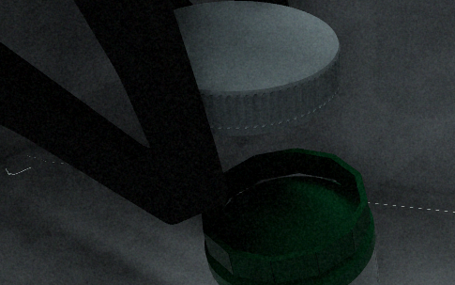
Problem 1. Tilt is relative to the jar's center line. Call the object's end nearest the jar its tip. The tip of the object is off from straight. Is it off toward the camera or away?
toward
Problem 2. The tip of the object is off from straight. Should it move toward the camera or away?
away
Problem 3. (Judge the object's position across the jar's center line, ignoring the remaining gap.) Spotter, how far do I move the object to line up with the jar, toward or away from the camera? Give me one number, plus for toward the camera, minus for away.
+6.3 mm
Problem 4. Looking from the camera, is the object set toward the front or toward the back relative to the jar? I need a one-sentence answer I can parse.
It is set toward the back.
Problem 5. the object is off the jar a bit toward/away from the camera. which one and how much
away, 6.3 mm
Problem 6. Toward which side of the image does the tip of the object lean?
Left
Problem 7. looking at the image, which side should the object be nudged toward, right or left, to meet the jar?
right
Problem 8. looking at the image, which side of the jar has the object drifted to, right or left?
left
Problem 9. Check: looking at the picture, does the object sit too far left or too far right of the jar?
Too far left
